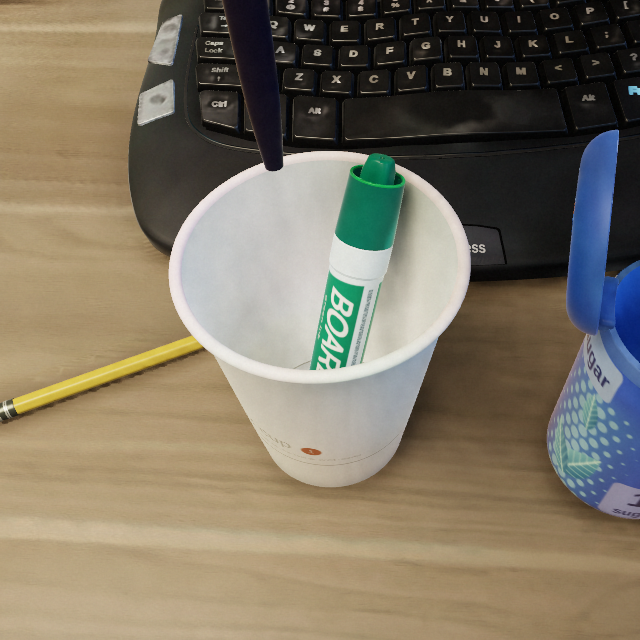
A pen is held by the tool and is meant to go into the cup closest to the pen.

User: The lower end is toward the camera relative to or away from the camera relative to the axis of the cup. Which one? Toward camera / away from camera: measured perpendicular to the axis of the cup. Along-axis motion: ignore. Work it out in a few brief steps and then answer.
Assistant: Lower end at [274, 165], cup at [318, 251]
Gap along the axis ≈ 26.7 mm
Pushed straight in, it lands at [283, 233]
Its miss has a component of 22.0 px away from the camera
Scale that way ≈ 2.47 px/mm
Offset = 22.0 / 2.47 = 8.9 mm
So: away
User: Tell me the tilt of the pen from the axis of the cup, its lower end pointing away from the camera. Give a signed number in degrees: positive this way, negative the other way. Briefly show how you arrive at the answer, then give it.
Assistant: Lower end at [274, 165]
30 mm back along its center line: [256, 63]
If it were straight, that would be at [260, 70]
The difference has a component of 7.8 px away from the camera
At about 2.46 px/mm, that's 7.8 / 2.46 = 3.2 mm
Its rear end leans asin(3.2 / 30) = 6° that way, so its lower end points toward the camera
So: -6
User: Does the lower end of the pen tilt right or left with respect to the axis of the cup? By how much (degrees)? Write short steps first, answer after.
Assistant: Lower end at [274, 165]
30 mm back along its center line: [256, 63]
If it were straight, that would be at [260, 70]
The difference has a component of 4.4 px left
At about 4.16 px/mm, that's 4.4 / 4.16 = 1.1 mm
Its rear end leans asin(1.1 / 30) = 2° that way, so its lower end points right
So: right, 2°
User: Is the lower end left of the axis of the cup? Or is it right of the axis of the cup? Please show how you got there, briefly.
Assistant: Lower end at [274, 165], cup at [318, 251]
Gap along the axis ≈ 26.7 mm
Pushed straight in, it lands at [283, 233]
Its miss has a component of 32.9 px left
Scale that way ≈ 3.34 px/mm
Offset = 32.9 / 3.34 = 9.9 mm
So: left
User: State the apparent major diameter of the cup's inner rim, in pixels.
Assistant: 280 px
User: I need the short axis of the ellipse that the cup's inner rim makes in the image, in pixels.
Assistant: 210 px
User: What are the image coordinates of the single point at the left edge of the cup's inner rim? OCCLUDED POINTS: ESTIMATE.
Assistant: [179, 266]
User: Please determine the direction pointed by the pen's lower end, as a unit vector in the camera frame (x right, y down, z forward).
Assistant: [0.10, 0.67, 0.74]
